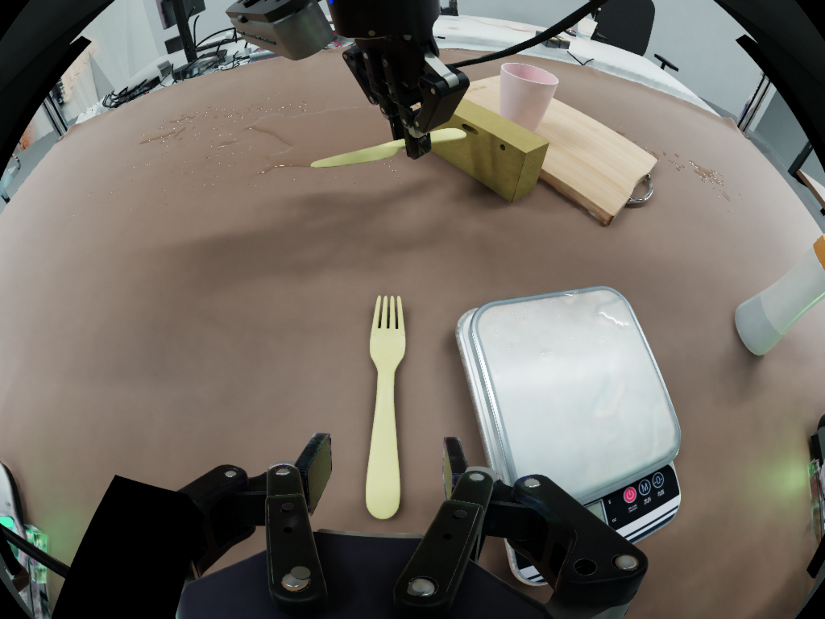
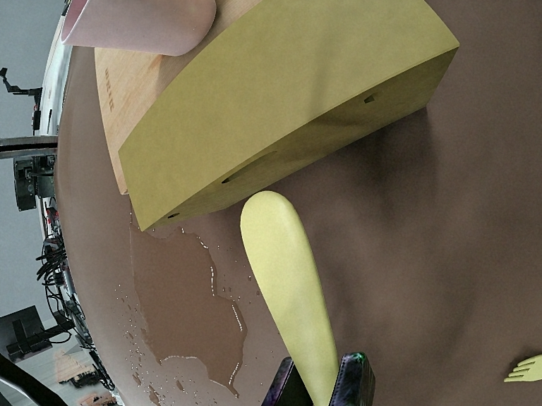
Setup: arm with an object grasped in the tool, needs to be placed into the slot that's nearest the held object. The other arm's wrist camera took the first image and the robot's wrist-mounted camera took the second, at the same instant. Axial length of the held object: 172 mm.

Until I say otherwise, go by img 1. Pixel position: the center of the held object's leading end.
[463, 132]
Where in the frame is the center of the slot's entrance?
[470, 129]
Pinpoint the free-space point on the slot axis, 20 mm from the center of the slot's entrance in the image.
[456, 133]
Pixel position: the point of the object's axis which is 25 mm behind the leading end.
[446, 135]
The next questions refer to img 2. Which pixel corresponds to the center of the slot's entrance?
[247, 168]
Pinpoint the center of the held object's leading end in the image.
[257, 193]
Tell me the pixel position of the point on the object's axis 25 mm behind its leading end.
[281, 265]
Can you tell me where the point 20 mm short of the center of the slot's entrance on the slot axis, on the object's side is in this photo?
[272, 224]
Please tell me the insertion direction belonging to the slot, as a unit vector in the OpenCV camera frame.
[-0.40, -0.91, 0.06]
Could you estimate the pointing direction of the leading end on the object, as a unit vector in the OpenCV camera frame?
[-0.31, -0.93, 0.20]
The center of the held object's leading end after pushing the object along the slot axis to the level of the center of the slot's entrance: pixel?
[247, 170]
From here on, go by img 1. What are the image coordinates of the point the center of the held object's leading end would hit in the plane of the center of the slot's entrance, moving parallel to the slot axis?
[468, 130]
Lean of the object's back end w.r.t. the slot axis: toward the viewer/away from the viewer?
Toward
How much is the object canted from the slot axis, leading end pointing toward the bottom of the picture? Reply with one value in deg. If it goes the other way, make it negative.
8
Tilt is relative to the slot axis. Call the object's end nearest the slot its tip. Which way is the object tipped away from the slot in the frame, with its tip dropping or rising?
dropping
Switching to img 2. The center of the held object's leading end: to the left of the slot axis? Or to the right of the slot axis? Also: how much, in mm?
0 mm
